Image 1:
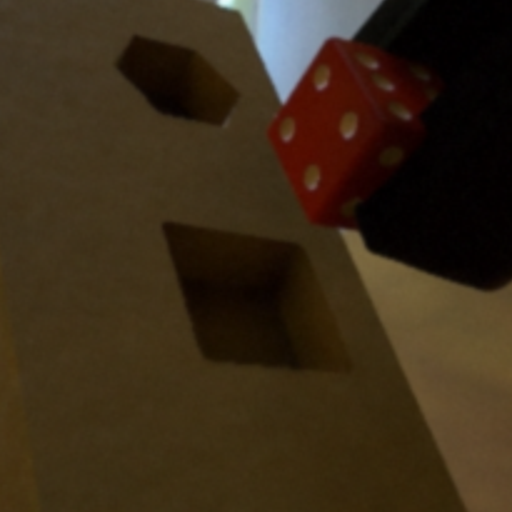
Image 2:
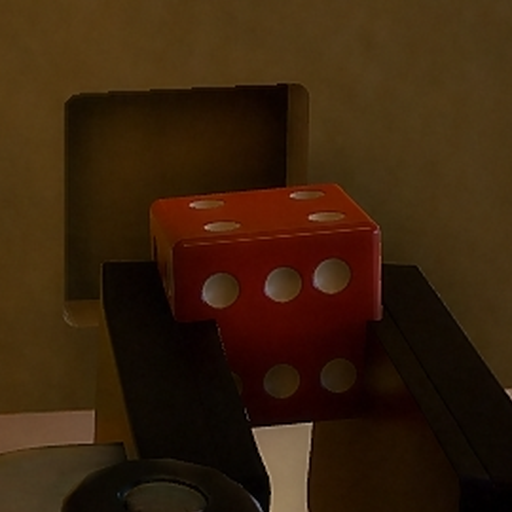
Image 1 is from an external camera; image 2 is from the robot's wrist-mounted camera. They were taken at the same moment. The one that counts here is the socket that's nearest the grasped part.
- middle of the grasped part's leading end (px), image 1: (338, 187)
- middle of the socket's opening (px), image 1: (257, 296)
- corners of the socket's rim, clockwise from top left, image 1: (160, 220), (302, 241), (357, 373), (203, 363)
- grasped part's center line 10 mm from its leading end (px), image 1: (384, 119)
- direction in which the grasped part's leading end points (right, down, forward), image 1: [-0.48, 0.71, 0.51]
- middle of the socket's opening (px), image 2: (185, 206)
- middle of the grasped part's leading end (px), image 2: (246, 280)
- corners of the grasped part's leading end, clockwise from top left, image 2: (143, 198), (338, 180), (347, 360), (155, 379)
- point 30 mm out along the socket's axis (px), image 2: (253, 298)
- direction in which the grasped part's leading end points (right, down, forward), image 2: [-0.05, -0.19, 0.98]
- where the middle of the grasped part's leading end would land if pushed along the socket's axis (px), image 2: (210, 232)
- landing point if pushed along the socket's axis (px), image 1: (269, 285)

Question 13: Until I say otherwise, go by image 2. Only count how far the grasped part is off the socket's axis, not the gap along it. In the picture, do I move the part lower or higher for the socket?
Move it higher in the picture.

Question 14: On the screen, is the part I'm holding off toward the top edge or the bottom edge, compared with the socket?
bottom

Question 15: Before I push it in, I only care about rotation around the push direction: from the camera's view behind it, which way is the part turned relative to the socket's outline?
Counterclockwise

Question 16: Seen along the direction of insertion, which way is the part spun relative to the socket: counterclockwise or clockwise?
It's spun counterclockwise.

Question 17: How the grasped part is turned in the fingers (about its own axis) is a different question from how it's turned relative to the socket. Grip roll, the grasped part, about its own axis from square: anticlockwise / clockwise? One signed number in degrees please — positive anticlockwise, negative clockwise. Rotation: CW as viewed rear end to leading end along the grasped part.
5

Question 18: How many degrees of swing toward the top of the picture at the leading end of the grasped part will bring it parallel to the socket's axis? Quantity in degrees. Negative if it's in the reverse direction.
1
